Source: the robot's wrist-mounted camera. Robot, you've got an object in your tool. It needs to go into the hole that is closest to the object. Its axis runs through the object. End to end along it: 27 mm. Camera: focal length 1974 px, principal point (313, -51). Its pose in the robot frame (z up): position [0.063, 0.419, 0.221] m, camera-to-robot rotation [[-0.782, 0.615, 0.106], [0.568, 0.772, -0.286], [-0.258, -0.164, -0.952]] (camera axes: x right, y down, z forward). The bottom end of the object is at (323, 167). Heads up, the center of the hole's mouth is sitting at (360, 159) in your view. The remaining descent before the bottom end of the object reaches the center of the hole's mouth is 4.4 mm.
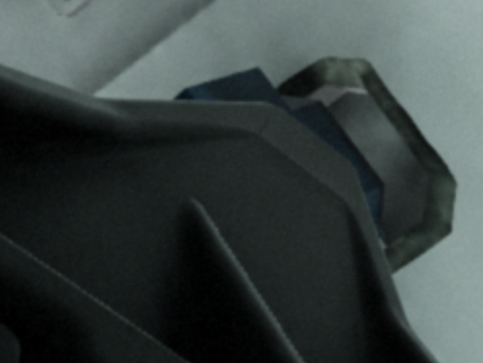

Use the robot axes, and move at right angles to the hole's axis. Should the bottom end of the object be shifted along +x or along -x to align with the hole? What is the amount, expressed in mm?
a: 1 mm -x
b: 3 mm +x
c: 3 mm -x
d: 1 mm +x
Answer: c
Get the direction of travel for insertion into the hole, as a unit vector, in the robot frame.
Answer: [0.00, 0.00, -1.00]
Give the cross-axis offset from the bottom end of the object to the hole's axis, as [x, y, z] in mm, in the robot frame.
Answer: [-3.0, 1.0, 0.0]
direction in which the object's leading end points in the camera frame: [0.40, -0.07, 0.91]
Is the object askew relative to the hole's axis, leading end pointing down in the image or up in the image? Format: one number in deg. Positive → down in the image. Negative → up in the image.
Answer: -13
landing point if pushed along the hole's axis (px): (333, 169)
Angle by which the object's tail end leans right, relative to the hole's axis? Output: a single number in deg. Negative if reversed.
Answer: -9
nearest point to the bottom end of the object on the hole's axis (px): (350, 157)
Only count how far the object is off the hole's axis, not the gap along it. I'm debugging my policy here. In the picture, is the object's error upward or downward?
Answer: Downward
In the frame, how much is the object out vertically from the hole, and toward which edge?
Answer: 1 mm, toward the bottom edge
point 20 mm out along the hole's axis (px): (312, 146)
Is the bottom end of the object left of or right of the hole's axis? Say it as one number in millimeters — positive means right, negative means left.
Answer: -3
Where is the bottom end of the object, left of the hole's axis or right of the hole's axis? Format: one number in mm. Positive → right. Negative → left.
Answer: -3
